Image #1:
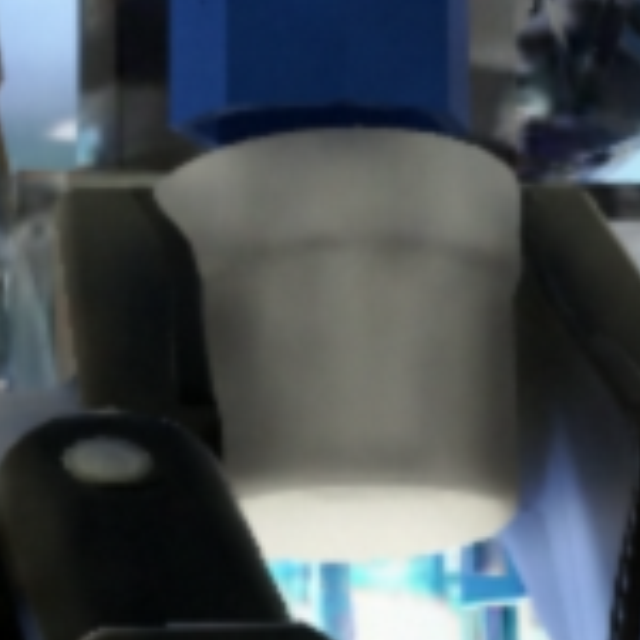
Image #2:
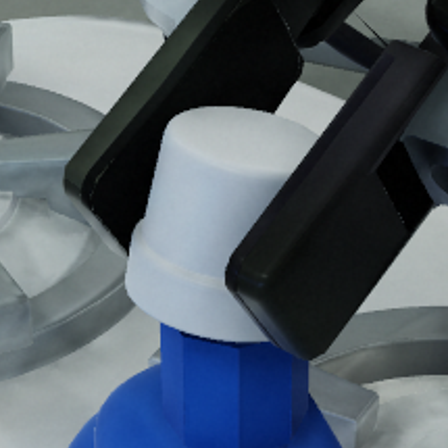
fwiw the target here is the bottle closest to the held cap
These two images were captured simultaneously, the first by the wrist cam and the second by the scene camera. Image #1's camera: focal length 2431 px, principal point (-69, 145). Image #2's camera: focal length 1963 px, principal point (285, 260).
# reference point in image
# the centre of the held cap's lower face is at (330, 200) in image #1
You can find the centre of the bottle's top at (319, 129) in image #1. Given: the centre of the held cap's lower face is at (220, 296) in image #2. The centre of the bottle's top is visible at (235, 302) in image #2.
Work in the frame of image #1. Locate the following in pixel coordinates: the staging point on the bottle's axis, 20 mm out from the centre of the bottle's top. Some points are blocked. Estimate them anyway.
(321, 427)
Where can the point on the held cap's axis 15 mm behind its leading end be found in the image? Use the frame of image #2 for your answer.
(239, 193)
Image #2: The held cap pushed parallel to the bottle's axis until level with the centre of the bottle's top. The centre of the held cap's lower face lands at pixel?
(220, 321)
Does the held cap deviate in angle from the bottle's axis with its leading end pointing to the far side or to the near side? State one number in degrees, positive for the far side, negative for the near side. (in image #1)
+13
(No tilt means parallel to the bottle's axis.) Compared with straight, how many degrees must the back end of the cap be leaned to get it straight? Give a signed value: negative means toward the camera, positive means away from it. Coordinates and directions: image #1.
+13°
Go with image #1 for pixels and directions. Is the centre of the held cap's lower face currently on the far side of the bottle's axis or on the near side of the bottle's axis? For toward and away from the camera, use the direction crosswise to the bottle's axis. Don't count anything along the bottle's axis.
far side
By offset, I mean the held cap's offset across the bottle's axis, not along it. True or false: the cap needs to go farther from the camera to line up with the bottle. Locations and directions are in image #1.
False
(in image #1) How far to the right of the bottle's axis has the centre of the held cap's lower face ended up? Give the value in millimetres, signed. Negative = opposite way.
+0.7
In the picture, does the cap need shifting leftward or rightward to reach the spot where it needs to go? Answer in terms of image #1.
It needs shifting leftward.
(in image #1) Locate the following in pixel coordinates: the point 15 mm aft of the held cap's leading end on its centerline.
(344, 409)
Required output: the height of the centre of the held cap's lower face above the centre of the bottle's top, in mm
4.1
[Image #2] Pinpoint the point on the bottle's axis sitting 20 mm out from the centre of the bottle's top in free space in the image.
(235, 176)
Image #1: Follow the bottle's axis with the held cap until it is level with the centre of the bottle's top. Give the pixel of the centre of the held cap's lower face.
(330, 142)
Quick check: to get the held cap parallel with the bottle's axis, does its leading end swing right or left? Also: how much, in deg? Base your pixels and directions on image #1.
3° right
